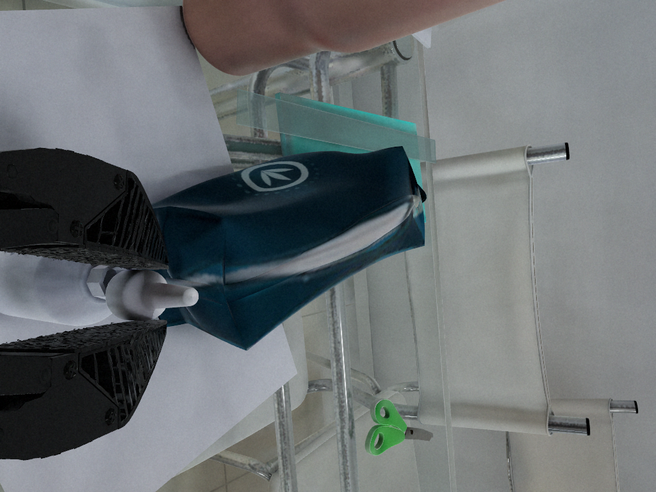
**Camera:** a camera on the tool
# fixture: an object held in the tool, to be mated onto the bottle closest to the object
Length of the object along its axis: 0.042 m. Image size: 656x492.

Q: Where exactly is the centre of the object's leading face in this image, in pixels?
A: (129, 294)

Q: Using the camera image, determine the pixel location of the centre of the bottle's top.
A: (118, 281)

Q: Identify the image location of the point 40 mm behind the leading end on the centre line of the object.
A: (188, 296)

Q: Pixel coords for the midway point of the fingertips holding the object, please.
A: (156, 294)

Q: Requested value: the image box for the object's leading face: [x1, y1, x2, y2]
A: [104, 269, 152, 320]

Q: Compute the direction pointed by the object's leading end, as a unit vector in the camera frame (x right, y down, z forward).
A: [-0.75, 0.05, 0.66]

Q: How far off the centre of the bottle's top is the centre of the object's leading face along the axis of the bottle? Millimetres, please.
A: 3.6 mm

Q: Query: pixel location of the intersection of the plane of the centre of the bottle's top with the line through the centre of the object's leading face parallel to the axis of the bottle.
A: (124, 294)

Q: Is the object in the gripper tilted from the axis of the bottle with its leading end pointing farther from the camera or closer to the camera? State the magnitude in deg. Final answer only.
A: Closer, 1°

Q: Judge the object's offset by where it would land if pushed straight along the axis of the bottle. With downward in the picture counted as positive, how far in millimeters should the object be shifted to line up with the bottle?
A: -4.9 mm

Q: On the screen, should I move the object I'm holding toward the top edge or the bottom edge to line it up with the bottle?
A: top

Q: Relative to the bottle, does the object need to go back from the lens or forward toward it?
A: Forward toward the lens, 3.0 mm.

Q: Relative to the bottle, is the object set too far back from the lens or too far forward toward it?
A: Too far back from the lens, 3.0 mm.
